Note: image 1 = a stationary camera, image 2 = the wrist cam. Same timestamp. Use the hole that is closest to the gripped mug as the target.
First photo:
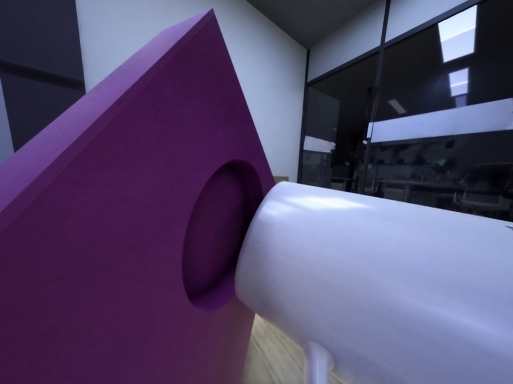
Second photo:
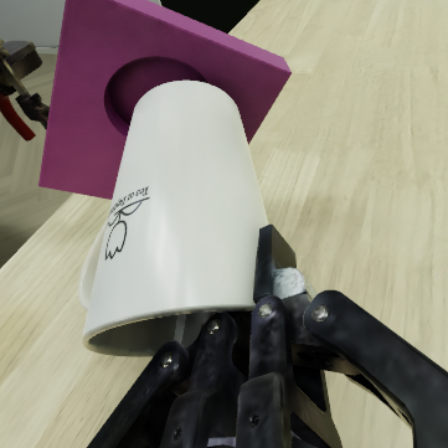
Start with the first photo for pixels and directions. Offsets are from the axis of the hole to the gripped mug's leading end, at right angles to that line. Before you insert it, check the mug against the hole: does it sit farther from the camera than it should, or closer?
Farther

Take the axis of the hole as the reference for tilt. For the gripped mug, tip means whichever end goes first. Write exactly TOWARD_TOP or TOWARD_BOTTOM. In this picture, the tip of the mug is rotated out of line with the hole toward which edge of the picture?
TOWARD_TOP

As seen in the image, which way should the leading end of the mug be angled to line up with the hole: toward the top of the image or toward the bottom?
bottom
